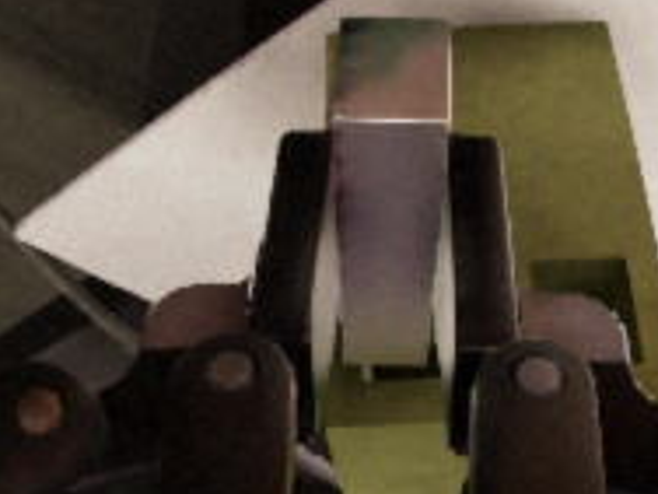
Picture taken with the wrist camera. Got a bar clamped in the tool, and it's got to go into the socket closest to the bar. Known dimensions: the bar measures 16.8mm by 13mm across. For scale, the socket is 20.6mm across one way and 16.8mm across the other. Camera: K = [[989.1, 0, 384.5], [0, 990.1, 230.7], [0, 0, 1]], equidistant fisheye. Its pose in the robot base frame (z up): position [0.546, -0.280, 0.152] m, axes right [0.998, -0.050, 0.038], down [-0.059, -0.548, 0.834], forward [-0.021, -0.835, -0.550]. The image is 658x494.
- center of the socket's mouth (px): (412, 321)
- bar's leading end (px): (386, 320)
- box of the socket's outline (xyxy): [360, 265, 468, 381]
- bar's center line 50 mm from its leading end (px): (390, 113)
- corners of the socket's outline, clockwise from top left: (360, 270), (459, 265), (468, 376), (362, 381)
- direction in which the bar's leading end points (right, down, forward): [-0.01, 0.56, 0.83]
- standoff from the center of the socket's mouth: 3.5 mm
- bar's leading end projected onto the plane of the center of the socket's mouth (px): (387, 330)
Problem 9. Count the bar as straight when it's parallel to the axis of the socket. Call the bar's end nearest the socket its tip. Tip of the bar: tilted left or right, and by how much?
Left by 3°
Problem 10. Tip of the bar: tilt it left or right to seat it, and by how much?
Right by 3°
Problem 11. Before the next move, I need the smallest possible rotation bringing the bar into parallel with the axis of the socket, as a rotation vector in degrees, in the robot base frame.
[1, 0, 3]
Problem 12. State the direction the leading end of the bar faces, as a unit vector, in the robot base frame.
[-0.06, -1.00, 0.01]
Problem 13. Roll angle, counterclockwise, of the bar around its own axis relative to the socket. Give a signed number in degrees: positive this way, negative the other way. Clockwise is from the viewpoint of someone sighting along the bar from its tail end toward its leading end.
-4
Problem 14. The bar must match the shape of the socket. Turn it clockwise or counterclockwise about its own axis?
counterclockwise
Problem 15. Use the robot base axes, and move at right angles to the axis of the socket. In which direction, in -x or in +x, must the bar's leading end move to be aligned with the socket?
+x
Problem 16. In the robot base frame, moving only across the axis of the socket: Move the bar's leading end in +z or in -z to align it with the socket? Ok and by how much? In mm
-z, 1.3 mm
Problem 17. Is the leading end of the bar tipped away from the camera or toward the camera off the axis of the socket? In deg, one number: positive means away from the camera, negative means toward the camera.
-1
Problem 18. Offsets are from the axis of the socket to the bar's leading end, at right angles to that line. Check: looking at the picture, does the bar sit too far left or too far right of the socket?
Too far left
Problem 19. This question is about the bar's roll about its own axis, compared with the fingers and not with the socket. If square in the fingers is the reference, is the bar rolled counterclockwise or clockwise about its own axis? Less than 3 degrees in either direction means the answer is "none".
none
